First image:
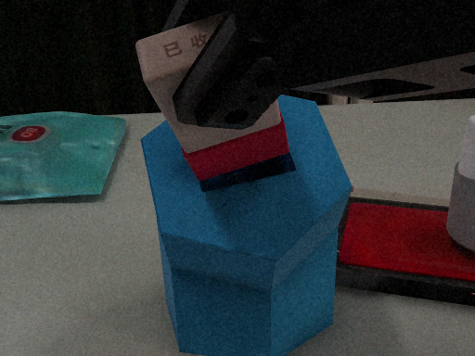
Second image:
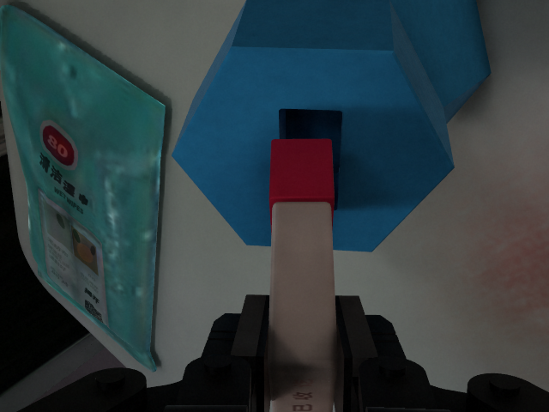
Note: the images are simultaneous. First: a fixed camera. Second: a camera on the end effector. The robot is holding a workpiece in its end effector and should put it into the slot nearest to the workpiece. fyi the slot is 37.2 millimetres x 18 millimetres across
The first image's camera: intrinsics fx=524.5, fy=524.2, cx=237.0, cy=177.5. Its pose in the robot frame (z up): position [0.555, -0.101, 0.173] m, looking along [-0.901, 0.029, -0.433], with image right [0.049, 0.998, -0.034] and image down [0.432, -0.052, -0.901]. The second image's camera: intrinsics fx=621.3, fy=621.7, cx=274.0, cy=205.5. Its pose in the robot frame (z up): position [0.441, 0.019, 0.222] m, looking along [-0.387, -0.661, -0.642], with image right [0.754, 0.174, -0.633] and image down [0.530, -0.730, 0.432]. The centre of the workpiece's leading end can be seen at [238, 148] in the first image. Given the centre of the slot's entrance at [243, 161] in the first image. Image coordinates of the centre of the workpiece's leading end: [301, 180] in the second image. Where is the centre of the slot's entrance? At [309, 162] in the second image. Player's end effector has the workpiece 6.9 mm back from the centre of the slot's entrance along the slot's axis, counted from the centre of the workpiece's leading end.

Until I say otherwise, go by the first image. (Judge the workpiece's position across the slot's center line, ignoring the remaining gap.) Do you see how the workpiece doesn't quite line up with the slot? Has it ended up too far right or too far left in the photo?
It's ended up too far left.

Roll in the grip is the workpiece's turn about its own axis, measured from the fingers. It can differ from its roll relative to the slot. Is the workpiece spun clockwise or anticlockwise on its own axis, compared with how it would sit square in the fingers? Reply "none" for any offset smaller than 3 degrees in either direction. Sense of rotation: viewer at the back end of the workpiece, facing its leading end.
none

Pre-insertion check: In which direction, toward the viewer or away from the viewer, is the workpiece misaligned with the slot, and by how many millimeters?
Away from the viewer, 1.6 mm

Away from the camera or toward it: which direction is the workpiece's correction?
Toward the camera.

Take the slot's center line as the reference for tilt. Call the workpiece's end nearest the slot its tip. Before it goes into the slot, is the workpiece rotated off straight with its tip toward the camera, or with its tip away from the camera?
It's rotated with its tip away from the camera.

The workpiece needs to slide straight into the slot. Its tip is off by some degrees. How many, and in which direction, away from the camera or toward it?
7 degrees, away from the camera.

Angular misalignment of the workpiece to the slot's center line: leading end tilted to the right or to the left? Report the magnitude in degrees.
right, 9 degrees

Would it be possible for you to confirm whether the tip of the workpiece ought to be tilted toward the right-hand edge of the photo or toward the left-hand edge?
It ought to be tilted toward the left-hand edge.

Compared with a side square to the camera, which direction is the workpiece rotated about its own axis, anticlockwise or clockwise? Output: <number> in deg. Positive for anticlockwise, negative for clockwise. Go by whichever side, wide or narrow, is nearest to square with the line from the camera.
-3

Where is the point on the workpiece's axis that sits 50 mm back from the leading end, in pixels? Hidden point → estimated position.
[210, 72]

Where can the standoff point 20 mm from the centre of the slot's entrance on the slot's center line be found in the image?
[244, 131]

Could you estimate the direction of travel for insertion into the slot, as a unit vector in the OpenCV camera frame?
[0.00, 0.51, 0.86]

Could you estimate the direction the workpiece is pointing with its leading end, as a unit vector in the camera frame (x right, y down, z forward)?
[0.16, 0.39, 0.91]

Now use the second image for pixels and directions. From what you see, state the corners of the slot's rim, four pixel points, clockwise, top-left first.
[278, 108], [342, 110], [337, 210], [281, 208]

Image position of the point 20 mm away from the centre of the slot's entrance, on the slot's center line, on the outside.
[305, 206]

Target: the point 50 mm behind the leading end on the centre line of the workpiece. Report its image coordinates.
[302, 337]

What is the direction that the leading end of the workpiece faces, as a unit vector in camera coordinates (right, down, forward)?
[0.02, -0.79, 0.62]

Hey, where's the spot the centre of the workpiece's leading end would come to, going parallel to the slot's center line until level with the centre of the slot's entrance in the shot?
[302, 166]

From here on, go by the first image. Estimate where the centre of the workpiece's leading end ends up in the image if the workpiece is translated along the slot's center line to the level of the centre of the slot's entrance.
[238, 158]

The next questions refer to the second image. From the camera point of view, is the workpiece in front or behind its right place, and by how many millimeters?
Behind, 1.7 mm
